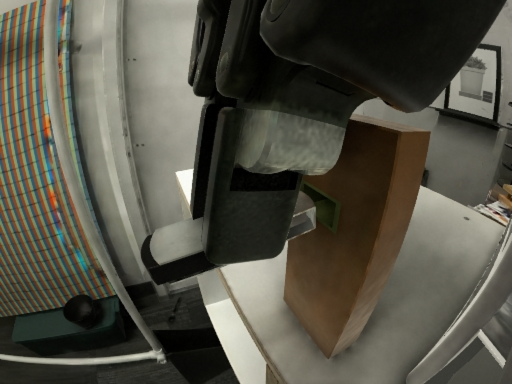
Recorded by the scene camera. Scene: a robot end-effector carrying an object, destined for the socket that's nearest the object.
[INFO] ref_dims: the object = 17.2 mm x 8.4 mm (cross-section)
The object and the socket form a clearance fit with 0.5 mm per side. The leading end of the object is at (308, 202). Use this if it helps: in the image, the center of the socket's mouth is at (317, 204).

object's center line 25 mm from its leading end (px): (241, 228)
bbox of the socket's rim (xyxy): [302, 183, 336, 228]
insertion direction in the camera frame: [0.91, -0.19, 0.36]
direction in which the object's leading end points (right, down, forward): [0.90, -0.30, 0.31]
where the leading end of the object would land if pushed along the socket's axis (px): (318, 200)
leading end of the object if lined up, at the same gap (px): (308, 207)
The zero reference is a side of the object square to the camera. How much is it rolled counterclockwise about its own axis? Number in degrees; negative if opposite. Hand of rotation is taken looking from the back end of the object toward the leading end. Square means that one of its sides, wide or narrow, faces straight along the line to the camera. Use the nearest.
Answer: -36
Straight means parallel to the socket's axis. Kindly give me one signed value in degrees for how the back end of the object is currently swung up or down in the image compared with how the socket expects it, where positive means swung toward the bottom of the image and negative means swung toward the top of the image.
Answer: +6°
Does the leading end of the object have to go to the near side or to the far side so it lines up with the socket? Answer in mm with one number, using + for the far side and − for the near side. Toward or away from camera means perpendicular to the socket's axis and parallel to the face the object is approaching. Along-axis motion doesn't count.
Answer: 1.1
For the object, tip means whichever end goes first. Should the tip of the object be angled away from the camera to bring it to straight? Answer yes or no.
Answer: yes
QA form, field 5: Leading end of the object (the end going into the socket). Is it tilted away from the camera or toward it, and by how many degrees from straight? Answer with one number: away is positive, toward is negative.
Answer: -4°
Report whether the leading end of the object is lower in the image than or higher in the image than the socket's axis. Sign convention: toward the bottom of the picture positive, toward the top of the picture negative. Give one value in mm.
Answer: -1.5
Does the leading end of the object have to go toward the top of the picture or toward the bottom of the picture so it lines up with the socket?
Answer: down
